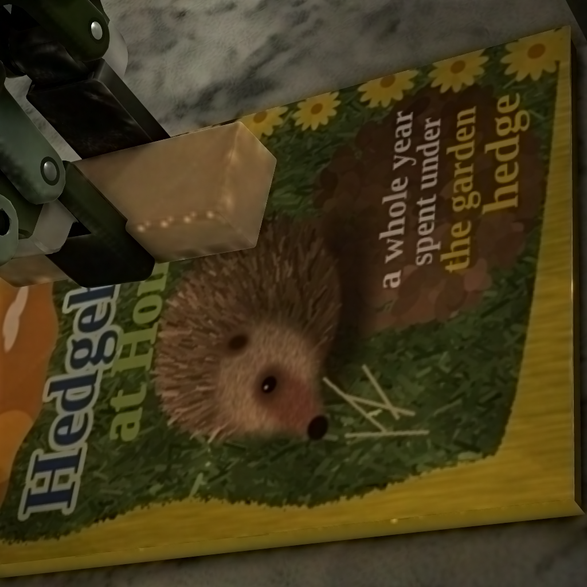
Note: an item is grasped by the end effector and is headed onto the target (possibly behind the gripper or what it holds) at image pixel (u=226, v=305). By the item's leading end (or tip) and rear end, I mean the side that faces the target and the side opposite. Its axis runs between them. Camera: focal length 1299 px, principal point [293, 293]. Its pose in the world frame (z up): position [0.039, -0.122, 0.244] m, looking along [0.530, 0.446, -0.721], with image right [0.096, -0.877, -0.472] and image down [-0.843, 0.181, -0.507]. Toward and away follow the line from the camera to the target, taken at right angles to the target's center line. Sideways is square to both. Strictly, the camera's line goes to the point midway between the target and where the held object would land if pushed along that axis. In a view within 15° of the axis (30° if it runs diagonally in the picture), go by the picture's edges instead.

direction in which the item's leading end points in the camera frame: [0.53, 0.51, 0.68]
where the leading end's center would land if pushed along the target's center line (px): [217, 302]
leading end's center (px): [141, 227]
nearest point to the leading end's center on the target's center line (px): [150, 231]

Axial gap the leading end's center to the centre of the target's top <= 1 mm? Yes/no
no

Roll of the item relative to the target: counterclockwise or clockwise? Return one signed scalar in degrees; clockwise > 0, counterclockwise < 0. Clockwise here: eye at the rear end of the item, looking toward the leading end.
7

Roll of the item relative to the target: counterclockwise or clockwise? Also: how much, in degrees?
clockwise, 7°

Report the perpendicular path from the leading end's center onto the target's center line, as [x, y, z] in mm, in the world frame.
[-1.7, -2.9, 0.0]

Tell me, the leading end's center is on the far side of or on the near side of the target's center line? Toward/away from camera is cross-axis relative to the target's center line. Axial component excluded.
far side

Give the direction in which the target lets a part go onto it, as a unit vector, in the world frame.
[0.00, 0.00, -1.00]

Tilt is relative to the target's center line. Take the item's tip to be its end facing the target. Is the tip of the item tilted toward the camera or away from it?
toward

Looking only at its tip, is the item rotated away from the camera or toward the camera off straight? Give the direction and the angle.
Toward the camera, 4°

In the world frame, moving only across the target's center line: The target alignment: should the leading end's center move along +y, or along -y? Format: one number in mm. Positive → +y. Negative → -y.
-2.9
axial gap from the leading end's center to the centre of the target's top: 35.6 mm

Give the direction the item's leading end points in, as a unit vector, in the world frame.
[-0.02, -0.07, -1.00]
